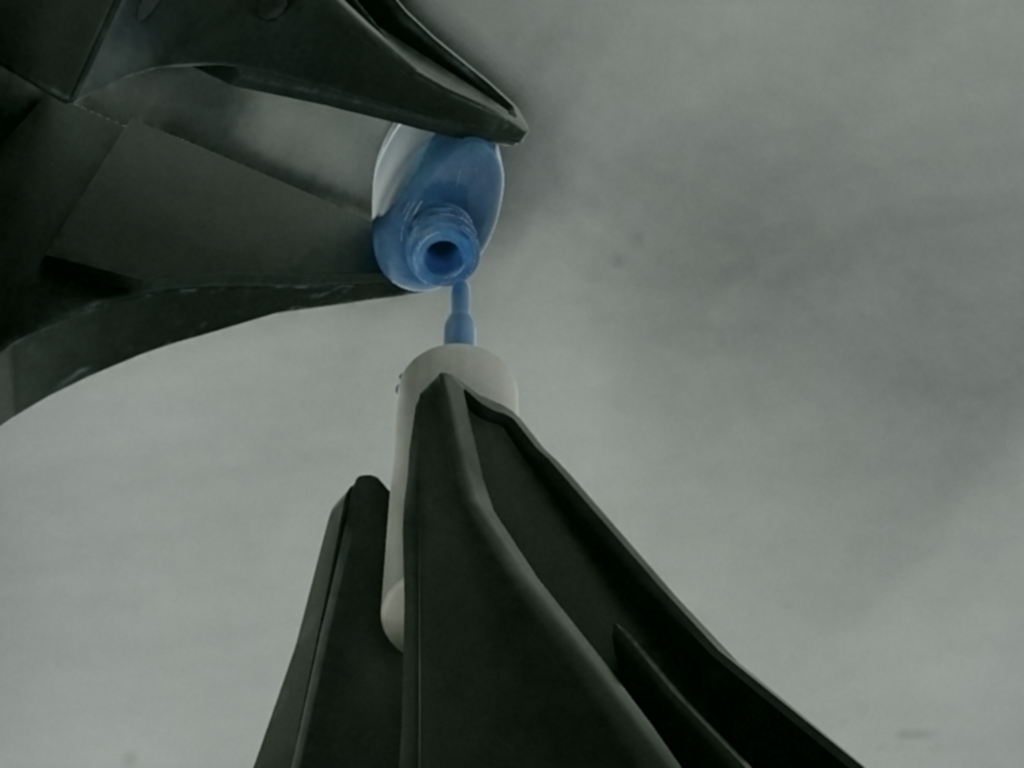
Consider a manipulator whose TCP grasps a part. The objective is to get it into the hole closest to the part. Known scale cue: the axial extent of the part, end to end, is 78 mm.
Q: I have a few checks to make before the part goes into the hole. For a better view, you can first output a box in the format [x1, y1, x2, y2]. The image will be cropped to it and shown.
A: [370, 190, 550, 370]
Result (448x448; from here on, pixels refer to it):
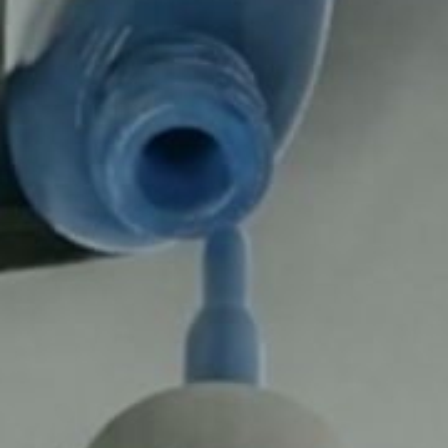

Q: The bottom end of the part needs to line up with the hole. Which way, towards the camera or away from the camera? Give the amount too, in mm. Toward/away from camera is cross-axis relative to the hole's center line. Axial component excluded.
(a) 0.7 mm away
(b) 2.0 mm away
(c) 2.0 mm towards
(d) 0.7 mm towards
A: c

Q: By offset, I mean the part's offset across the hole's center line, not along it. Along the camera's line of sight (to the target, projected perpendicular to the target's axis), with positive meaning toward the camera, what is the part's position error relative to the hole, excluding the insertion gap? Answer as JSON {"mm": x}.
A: {"mm": -2.0}

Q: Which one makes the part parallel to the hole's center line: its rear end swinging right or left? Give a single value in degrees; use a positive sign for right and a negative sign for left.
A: 4
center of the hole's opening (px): (183, 170)
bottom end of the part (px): (226, 231)
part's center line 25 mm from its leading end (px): (221, 423)
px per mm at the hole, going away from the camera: 13.4
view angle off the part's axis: 27°
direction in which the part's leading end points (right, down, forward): [-0.03, -0.53, 0.85]
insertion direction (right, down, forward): [-0.09, -0.52, 0.85]
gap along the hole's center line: 5.9 mm
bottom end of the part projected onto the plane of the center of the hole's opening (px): (222, 193)
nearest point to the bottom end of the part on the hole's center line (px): (186, 208)
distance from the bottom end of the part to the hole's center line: 3.2 mm
